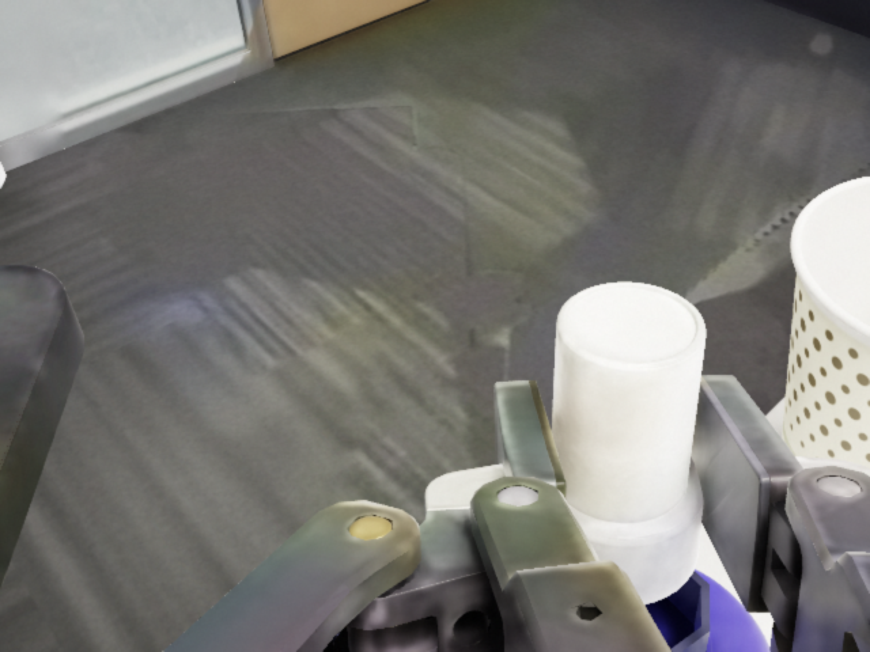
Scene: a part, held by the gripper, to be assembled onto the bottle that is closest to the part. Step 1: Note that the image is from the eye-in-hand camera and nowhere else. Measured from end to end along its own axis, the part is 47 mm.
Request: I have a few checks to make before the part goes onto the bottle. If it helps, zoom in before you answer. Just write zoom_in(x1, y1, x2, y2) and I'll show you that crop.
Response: zoom_in(360, 162, 850, 652)
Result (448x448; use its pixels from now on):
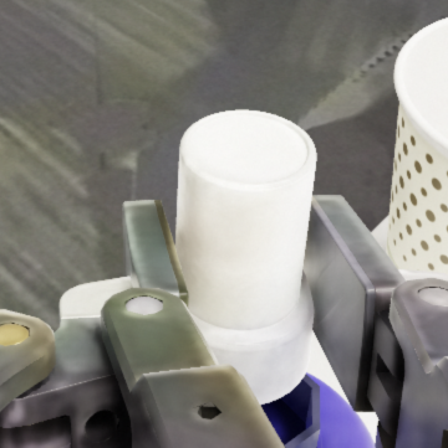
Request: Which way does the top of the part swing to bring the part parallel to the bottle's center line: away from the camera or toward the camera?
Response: toward
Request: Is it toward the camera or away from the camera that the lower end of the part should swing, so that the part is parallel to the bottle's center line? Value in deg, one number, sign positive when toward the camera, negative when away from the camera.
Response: -5
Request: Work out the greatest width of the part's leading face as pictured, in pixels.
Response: 157
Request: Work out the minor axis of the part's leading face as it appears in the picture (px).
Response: 114
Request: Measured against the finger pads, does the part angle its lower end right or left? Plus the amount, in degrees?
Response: 1° right
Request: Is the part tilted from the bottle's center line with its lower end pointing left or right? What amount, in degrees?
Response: 0°
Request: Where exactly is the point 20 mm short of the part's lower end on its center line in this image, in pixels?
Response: [237, 269]
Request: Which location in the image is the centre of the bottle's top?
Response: [259, 400]
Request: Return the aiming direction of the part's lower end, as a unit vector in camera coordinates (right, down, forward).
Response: [0.04, 0.80, 0.59]
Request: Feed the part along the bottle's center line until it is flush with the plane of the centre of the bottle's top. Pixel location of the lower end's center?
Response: [229, 360]
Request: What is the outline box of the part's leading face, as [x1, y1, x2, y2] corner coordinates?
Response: [153, 292, 309, 408]
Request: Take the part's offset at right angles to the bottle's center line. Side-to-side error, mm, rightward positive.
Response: -6 mm
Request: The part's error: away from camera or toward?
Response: Away from the camera.
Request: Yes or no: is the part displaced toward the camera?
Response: No
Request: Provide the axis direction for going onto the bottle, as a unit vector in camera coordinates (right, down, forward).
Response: [0.07, 0.75, 0.66]
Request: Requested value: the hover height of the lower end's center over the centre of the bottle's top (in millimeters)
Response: 4
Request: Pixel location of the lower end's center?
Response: [230, 346]
